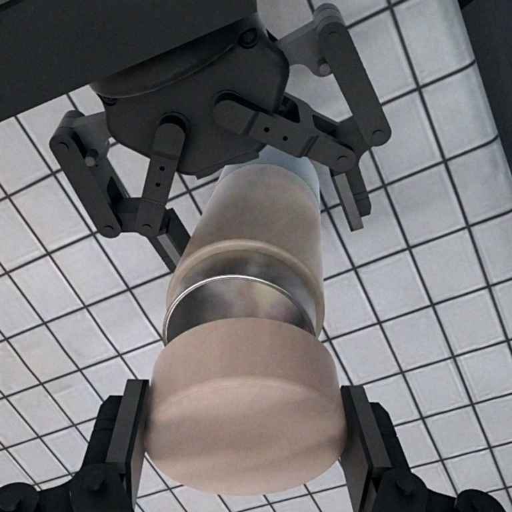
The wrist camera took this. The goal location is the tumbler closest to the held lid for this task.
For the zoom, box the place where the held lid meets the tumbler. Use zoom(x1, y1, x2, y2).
zoom(130, 212, 430, 512)
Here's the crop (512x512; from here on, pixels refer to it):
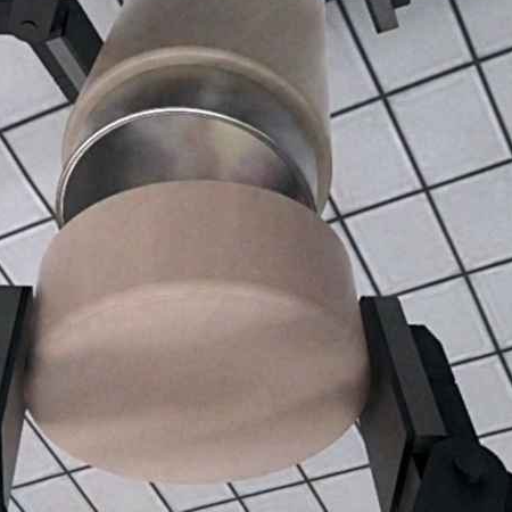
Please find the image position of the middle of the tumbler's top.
(184,223)
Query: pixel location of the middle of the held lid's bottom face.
(195,287)
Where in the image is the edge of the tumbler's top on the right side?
(316,247)
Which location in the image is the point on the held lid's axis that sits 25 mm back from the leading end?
(198,398)
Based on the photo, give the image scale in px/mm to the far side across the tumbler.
3.8
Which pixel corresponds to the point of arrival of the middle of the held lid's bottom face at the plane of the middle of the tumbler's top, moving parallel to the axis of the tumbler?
(202,248)
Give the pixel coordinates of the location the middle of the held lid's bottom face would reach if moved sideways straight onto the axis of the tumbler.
(176,261)
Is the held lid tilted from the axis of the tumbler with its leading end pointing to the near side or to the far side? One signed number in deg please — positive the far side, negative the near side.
-11
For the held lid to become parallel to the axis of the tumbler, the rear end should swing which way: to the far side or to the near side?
near side
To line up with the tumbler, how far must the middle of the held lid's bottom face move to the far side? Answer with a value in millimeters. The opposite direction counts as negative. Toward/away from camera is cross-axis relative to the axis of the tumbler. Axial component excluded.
-5.6
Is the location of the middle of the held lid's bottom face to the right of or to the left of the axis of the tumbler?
right
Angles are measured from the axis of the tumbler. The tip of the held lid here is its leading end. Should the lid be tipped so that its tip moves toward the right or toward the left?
Its tip should move toward the right.
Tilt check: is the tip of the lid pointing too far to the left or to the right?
left
